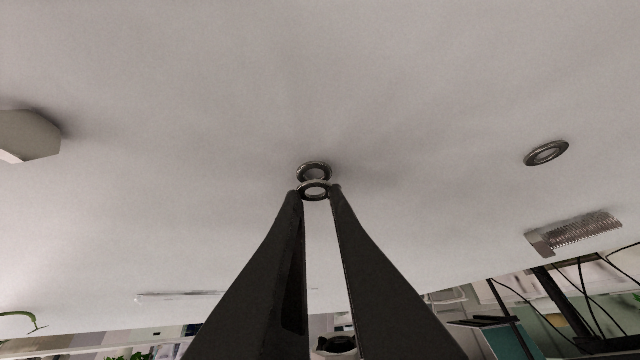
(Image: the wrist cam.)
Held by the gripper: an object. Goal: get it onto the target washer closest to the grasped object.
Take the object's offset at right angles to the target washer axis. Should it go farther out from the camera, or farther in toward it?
Farther in toward the camera, 2.1 mm.

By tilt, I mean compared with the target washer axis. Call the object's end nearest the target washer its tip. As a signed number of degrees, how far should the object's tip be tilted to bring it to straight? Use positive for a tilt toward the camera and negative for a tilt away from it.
-3°
